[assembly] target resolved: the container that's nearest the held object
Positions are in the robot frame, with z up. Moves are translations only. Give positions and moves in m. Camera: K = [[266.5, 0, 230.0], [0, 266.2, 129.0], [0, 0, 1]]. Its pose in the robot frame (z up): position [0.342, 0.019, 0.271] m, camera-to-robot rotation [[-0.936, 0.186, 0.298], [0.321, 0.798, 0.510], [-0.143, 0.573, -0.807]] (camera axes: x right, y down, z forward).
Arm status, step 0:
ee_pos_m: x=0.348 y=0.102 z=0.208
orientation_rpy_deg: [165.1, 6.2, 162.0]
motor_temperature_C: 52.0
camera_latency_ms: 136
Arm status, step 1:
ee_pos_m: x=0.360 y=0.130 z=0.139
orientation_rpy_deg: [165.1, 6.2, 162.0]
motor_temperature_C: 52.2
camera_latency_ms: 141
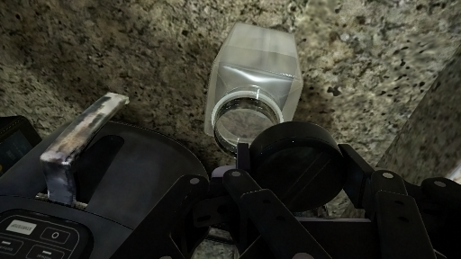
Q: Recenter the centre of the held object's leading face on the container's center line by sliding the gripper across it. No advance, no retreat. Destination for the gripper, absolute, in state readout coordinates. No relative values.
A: x=0.392 y=0.126 z=0.139
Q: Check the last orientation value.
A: [165.1, 6.2, 162.0]
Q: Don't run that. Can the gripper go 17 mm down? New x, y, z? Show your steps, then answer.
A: Now at x=0.360 y=0.130 z=0.139
Move by x=0.000 y=0.000 z=-0.017
x: 0.360 + 0.000 = 0.360
y: 0.130 + 0.000 = 0.130
z: 0.139 - 0.017 = 0.122
Final answer: x=0.360 y=0.130 z=0.122
